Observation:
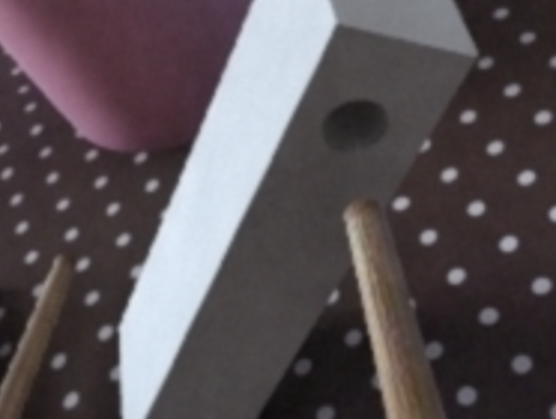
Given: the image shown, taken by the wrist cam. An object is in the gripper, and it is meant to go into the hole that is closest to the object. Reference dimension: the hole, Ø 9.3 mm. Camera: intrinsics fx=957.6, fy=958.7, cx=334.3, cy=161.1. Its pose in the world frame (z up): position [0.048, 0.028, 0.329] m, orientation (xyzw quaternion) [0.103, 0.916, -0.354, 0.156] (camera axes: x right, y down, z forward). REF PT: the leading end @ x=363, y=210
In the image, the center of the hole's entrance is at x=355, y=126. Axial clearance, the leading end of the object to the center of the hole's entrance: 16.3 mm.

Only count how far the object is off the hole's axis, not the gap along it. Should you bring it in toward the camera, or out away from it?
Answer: Out away from it
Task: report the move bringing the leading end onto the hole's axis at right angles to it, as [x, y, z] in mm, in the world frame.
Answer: [-1.7, -0.2, -2.1]
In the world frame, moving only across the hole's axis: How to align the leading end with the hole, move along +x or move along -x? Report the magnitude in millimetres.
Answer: 1.7 mm -x
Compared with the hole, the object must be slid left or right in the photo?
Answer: Right
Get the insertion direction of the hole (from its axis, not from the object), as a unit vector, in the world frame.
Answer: [0.12, -0.99, 0.00]
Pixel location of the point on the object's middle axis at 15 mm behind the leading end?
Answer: x=388, y=308
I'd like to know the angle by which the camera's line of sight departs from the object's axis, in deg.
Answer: 48
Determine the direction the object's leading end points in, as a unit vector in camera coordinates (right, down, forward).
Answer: [-0.17, -0.69, 0.71]
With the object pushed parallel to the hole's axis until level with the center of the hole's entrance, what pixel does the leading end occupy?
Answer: x=338, y=121
